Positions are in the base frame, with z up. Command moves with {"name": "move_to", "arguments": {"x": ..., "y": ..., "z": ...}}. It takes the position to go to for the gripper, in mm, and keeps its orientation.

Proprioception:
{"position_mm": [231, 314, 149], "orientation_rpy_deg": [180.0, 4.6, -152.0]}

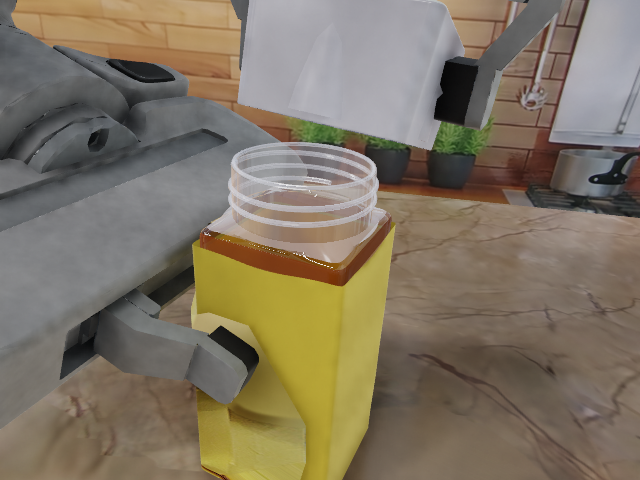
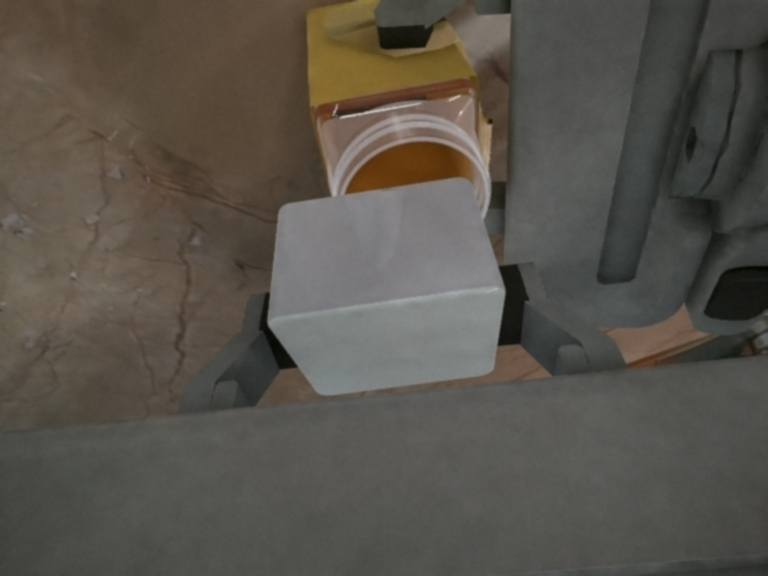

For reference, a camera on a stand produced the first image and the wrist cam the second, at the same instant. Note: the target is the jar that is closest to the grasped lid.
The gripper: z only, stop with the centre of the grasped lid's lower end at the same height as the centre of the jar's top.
{"name": "move_to", "arguments": {"x": 231, "y": 314, "z": 137}}
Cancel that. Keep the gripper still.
{"name": "move_to", "arguments": {"x": 231, "y": 314, "z": 149}}
